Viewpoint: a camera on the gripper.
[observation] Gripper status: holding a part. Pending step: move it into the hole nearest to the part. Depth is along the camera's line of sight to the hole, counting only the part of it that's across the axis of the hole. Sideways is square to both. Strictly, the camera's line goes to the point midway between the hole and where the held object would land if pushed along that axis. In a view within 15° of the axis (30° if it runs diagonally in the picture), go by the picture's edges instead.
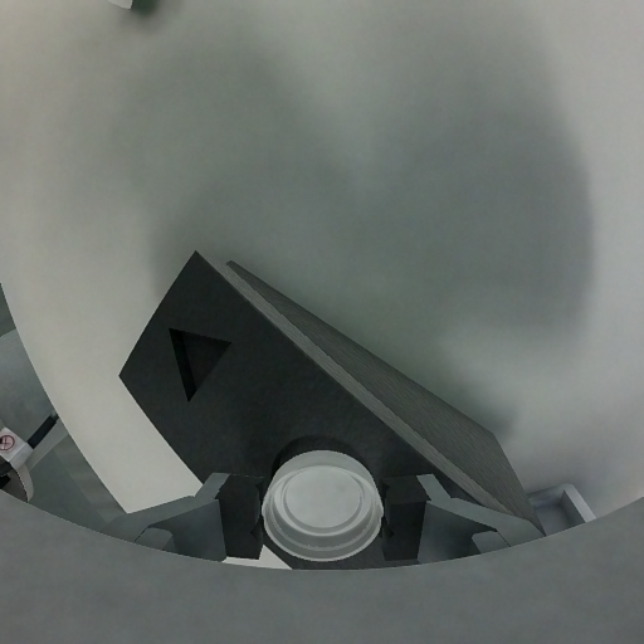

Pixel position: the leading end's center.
[322, 496]
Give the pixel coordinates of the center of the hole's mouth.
[320, 484]
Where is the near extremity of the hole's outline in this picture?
[346, 443]
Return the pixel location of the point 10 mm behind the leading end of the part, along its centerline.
[322, 514]
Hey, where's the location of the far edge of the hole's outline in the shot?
[296, 519]
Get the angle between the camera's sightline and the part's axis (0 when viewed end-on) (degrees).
30 deg
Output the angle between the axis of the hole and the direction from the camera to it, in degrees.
28 deg
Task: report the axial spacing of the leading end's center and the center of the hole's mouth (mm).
4 mm
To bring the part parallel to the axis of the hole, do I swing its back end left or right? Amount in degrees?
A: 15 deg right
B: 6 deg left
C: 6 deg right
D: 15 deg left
D
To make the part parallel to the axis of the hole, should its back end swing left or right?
Left
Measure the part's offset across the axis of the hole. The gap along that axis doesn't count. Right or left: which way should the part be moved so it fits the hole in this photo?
left
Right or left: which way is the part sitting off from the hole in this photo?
right
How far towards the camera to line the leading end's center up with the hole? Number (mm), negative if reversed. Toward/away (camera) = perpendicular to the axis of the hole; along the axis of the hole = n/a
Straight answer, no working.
1
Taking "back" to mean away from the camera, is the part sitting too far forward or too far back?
too far back
